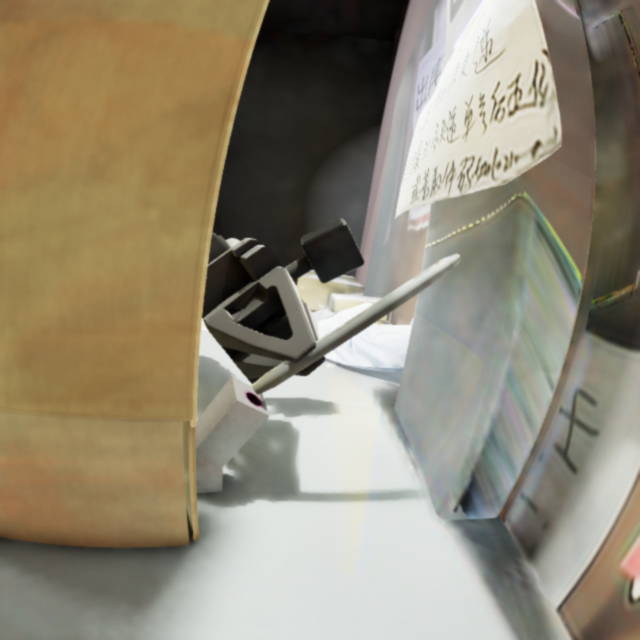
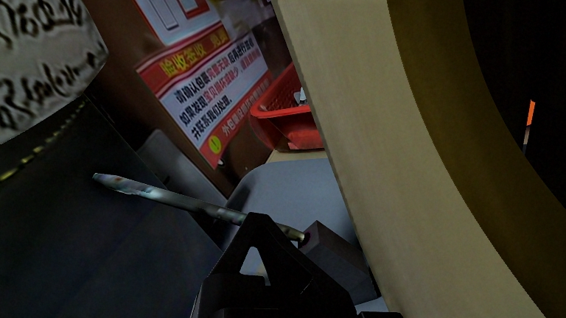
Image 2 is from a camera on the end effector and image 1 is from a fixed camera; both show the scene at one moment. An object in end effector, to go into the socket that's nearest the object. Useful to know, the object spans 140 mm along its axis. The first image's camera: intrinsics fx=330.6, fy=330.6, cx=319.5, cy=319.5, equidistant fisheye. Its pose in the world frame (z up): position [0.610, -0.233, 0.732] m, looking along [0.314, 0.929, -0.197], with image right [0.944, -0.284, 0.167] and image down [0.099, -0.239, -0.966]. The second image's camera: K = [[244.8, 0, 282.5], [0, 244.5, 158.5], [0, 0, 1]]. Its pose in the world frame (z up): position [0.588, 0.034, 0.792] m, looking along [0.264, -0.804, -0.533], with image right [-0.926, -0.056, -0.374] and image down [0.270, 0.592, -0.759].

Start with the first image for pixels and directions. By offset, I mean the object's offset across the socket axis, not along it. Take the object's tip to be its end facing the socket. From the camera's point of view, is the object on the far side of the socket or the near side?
The far side

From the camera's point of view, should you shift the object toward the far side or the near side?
The near side

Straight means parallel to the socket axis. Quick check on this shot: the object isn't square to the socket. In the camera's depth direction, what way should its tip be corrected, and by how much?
Away from the camera, 11.1°

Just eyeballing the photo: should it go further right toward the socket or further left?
It should go further right.

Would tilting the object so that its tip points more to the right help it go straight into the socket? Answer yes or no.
yes

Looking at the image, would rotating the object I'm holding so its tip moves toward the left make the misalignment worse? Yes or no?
Yes
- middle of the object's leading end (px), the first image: (255, 389)
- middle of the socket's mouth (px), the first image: (253, 399)
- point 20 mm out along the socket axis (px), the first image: (276, 372)
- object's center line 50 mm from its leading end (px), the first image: (333, 340)
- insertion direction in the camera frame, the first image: [-0.64, 0.76, 0.12]
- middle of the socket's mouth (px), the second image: (305, 238)
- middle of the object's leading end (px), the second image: (302, 237)
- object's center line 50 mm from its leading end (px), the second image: (232, 217)
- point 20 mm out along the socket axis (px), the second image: (283, 224)
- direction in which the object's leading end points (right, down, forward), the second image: [0.95, 0.31, 0.11]
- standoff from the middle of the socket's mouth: 4 mm
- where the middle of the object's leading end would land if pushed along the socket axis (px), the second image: (307, 240)
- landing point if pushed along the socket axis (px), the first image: (250, 395)
